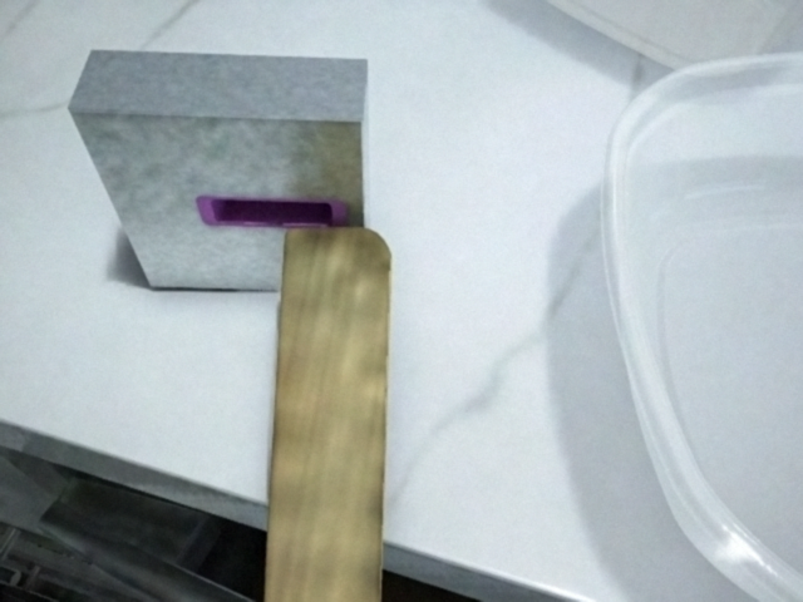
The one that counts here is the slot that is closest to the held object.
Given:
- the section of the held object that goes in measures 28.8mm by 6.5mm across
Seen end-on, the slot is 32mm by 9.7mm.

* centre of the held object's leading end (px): [340, 230]
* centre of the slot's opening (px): [272, 213]
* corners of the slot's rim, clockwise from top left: [209, 199], [331, 203], [333, 226], [216, 222]
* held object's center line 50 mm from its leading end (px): [329, 403]
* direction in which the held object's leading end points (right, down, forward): [0.01, -0.87, 0.49]
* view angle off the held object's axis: 55°
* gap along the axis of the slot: 1.8 mm
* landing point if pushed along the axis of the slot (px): [341, 225]

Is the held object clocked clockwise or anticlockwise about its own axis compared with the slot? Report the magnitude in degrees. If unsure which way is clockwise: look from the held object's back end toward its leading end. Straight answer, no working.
clockwise, 4°

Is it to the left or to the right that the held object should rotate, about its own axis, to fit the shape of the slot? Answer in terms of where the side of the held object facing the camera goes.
left

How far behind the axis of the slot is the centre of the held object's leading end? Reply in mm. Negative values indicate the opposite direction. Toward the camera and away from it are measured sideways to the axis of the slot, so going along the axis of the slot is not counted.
1.5

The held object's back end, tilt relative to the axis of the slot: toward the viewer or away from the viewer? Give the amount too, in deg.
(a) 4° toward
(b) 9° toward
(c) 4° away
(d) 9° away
c

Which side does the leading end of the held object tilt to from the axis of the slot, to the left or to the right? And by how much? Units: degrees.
left, 1°
